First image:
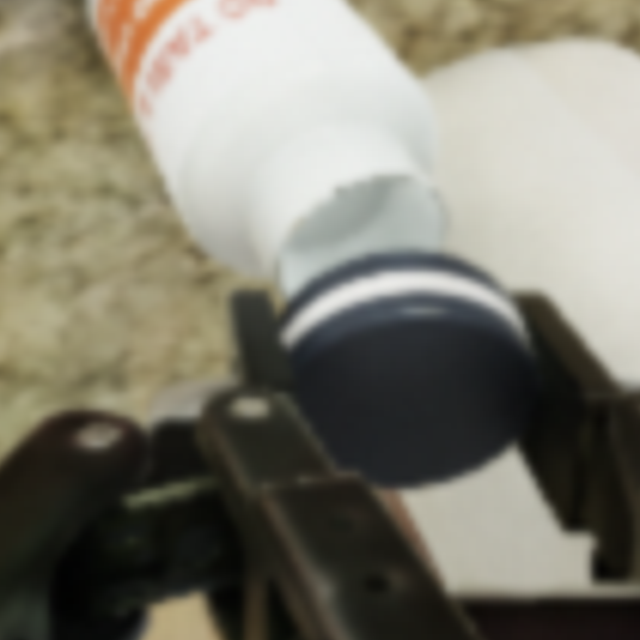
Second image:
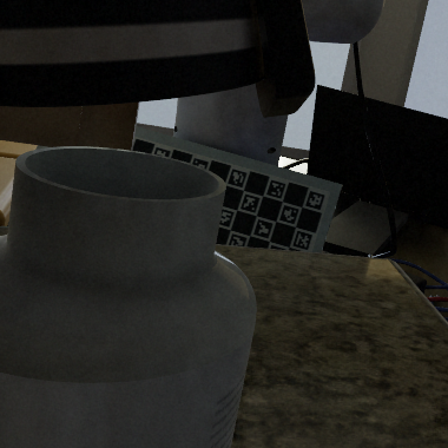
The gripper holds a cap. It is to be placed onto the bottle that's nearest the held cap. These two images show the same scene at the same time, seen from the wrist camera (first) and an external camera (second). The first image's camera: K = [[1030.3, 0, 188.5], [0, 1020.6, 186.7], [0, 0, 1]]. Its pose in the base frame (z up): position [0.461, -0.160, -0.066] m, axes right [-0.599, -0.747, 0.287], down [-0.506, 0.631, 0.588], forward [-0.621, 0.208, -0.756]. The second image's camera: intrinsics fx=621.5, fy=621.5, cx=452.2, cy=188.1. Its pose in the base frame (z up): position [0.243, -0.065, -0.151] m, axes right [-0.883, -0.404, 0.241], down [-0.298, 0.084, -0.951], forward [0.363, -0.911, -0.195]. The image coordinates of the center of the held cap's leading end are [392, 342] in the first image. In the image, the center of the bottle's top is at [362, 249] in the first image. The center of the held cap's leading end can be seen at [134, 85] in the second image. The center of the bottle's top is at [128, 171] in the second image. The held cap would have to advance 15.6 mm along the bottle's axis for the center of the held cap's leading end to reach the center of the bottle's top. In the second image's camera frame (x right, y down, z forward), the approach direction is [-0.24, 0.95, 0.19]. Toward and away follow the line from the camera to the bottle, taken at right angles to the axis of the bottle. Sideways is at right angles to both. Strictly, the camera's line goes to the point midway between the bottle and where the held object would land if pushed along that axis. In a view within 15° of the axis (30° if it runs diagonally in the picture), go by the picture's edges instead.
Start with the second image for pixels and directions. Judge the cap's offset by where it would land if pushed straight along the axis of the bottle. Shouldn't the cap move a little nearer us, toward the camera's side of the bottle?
No
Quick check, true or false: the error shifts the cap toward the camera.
True
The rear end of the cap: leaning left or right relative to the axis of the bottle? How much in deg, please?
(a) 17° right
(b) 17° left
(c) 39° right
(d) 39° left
b
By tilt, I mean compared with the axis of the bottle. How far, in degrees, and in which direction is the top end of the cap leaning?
17° to the left
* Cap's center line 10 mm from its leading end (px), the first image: [403, 388]
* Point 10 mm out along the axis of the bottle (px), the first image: [388, 288]
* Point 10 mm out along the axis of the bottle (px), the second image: [137, 114]
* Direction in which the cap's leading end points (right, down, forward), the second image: [0.03, 0.95, 0.30]
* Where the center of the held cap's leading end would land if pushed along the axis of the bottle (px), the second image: [120, 181]
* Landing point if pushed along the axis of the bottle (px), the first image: [353, 279]
